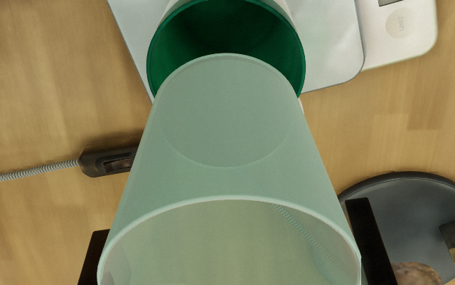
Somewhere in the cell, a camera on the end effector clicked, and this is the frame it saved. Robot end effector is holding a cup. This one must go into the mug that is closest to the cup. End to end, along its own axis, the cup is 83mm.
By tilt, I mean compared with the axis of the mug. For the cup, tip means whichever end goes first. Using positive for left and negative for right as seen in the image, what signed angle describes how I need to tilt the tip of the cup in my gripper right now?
-2°

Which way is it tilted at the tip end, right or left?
left

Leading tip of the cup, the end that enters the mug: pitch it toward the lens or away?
Away
